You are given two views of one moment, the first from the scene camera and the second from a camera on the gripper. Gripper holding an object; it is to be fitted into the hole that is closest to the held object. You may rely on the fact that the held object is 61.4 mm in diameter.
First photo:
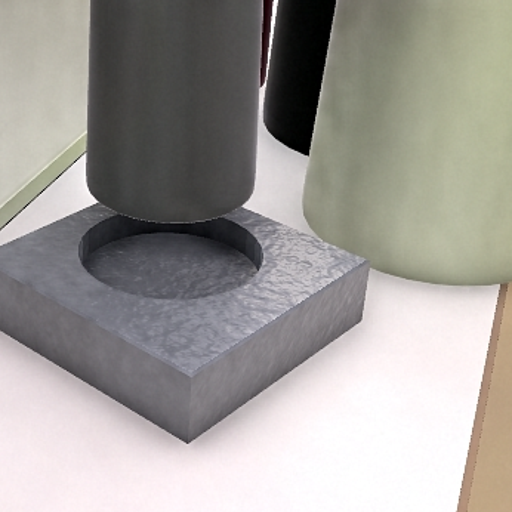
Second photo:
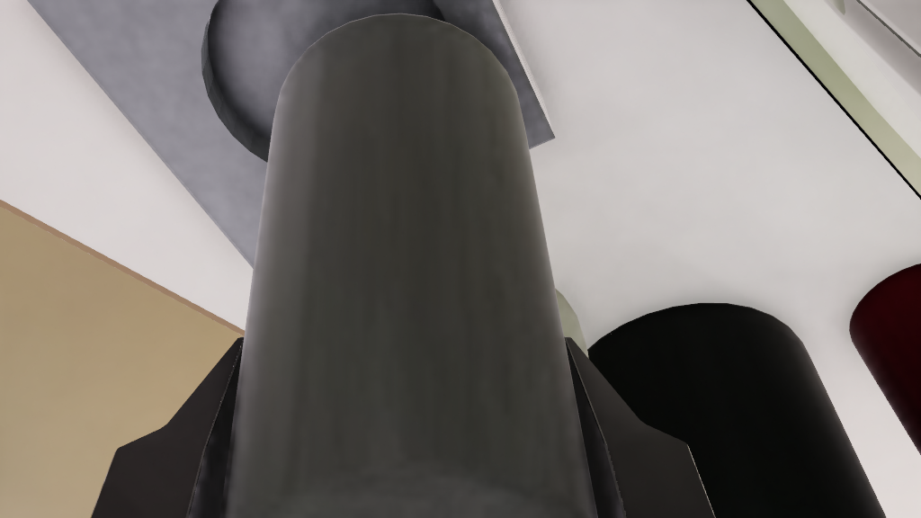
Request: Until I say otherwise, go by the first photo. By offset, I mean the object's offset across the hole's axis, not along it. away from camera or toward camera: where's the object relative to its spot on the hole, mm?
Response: away from camera, 18 mm
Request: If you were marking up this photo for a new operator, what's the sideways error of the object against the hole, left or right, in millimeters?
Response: Left, 1 mm
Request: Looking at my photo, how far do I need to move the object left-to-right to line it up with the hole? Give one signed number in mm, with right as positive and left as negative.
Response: +1 mm
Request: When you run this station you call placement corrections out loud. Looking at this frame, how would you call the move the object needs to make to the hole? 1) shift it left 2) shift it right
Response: 2
